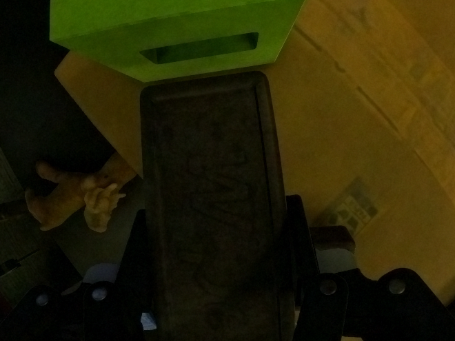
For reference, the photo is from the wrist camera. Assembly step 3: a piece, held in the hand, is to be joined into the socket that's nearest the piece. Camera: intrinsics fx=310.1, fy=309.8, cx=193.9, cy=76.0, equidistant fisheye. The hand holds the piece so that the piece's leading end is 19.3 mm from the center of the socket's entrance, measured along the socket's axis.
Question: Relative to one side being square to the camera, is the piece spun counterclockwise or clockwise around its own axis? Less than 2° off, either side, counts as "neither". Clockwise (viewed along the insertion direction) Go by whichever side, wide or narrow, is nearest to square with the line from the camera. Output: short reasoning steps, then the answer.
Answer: Across its leading end, its midline runs from [152, 94] to [262, 79]
Square to the camera, that would run from [150, 92] to [261, 81]
So it's rolled about 6° counterclockwise
=> Counterclockwise
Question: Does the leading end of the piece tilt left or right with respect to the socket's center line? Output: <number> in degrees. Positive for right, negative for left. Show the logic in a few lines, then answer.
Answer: Leading end at [206, 87]
50 mm back along its center line: [217, 207]
If it were straight, that would be at [221, 203]
The difference has a component of 3.5 px left
At about 2.47 px/mm, that's 3.5 / 2.47 = 1.4 mm
Its back end leans asin(1.4 / 50) = 2° that way, so its leading end points right
=> 2
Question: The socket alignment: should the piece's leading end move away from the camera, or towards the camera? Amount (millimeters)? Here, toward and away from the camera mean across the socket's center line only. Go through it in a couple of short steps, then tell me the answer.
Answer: Leading end at [206, 87], socket at [201, 49]
Gap along the axis ≈ 19.3 mm
Pushed straight in, it lands at [200, 43]
Its miss has a component of 6.4 px towards the camera
Scale that way ≈ 0.57 px/mm
Offset = 6.4 / 0.57 = 11.2 mm
=> Away, 11.2 mm
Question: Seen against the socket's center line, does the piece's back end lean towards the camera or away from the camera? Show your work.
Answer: If it were straight, the piece would be seen about 82° from end-on
It's seen about 72° from end-on
Its back end leans 82 - 72 = 10° towards the camera, so its leading end points away from the camera
=> Towards
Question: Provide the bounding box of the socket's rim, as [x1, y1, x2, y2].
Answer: [136, 31, 259, 64]
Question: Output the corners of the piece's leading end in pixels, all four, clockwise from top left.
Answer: [141, 84], [263, 67], [261, 89], [160, 102]
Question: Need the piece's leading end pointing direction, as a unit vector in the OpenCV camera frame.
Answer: [-0.08, -0.93, 0.35]
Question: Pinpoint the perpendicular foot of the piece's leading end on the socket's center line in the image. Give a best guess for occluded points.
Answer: [207, 90]
